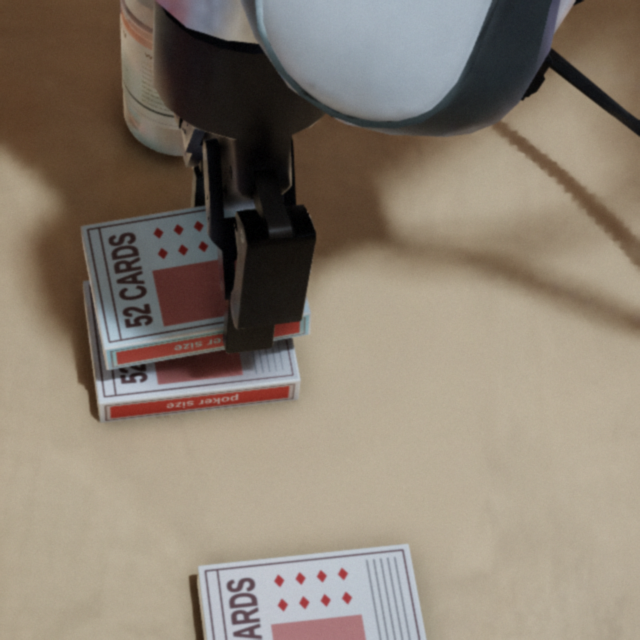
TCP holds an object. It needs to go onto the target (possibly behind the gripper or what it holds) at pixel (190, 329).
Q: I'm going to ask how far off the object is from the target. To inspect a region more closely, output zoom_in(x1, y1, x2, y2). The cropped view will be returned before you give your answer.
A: zoom_in(0, 60, 390, 450)
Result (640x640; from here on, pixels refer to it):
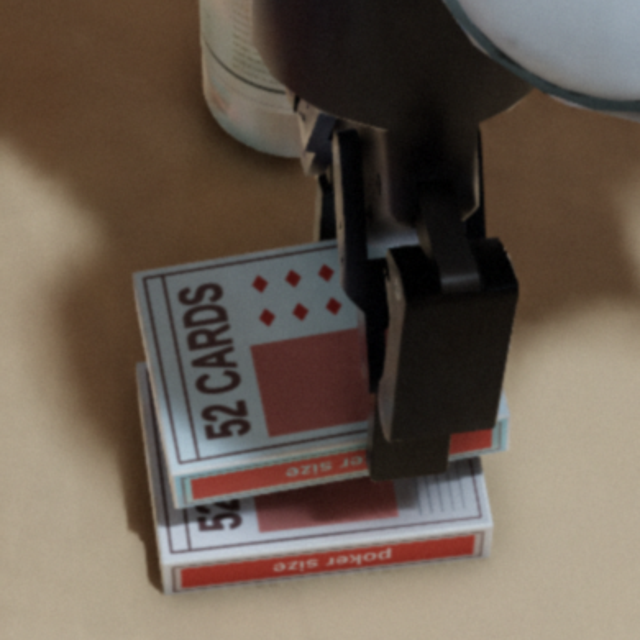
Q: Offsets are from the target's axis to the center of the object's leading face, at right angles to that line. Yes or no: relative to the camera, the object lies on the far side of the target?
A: Yes
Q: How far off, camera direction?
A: 7 mm too far from the camera.
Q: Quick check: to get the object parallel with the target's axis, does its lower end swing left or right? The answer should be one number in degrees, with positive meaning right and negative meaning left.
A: -2
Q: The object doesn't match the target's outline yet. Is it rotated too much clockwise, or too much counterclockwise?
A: It's rotated too much counterclockwise.
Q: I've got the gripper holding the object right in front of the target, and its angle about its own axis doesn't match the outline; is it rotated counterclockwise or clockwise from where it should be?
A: It's rotated 3° counterclockwise from where it should be.
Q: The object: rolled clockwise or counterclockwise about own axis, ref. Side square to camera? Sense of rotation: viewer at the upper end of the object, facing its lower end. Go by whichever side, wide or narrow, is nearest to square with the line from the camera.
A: counterclockwise
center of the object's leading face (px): [320, 379]
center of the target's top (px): [312, 442]
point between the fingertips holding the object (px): [374, 384]
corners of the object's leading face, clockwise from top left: [136, 308], [459, 254], [509, 451], [175, 510]
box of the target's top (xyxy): [134, 326, 495, 565]
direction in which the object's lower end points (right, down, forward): [-0.02, 0.53, 0.85]
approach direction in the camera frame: [-0.07, 0.53, 0.85]
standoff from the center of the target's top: 20 mm
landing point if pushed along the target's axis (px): [320, 419]
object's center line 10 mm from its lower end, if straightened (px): [321, 359]
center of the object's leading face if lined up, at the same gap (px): [313, 402]
